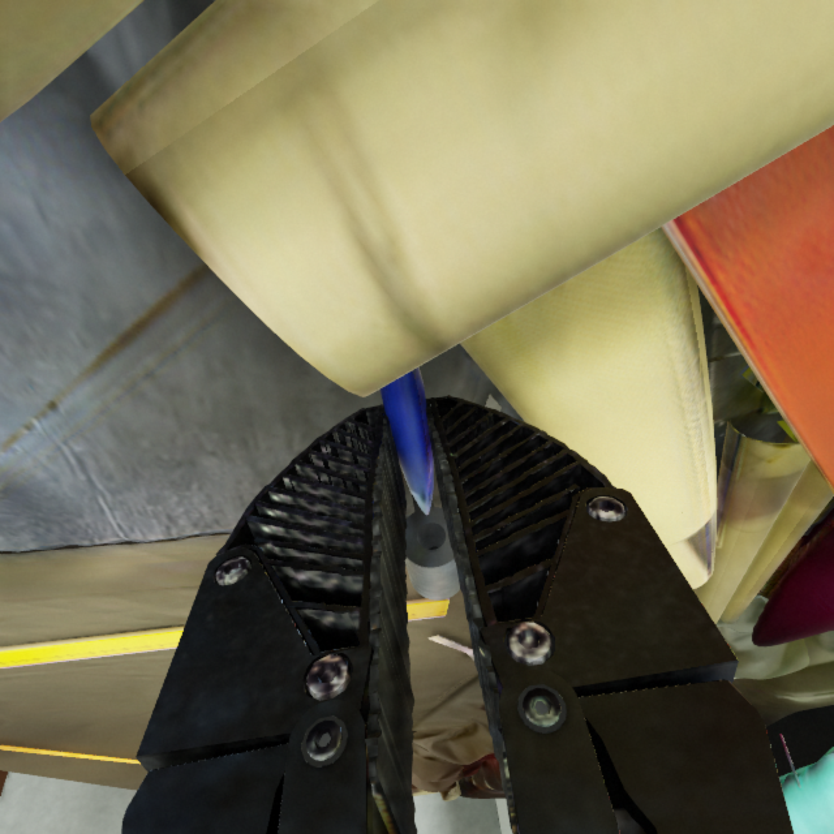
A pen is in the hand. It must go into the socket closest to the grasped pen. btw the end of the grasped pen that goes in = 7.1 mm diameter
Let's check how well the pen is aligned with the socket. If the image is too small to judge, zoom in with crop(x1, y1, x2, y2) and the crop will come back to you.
crop(350, 440, 490, 580)
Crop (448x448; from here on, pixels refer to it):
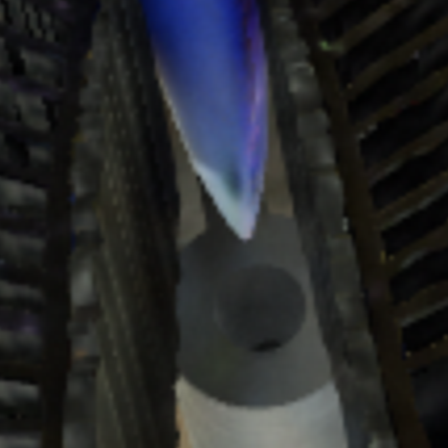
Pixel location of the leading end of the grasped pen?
[245, 233]
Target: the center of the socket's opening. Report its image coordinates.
[260, 307]
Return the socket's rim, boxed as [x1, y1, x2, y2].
[214, 264, 306, 351]
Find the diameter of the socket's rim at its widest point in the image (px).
93
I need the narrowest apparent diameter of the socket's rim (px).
86
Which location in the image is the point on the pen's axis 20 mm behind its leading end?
[225, 130]
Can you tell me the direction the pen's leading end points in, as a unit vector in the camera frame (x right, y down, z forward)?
[0.10, 0.60, 0.79]
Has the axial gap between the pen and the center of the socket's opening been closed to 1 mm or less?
No
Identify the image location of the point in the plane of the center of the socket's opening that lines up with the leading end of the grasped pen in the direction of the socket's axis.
[248, 253]
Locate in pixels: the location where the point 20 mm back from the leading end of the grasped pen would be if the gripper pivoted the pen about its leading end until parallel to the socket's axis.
[226, 127]
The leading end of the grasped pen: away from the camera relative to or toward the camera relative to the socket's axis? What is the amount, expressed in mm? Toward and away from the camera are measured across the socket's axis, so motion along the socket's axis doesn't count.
5.8 mm away
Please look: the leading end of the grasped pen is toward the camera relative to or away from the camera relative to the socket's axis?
Away
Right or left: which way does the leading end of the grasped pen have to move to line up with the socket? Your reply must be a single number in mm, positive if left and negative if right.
-0.1
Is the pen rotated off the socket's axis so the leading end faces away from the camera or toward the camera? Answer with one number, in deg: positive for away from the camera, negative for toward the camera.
1
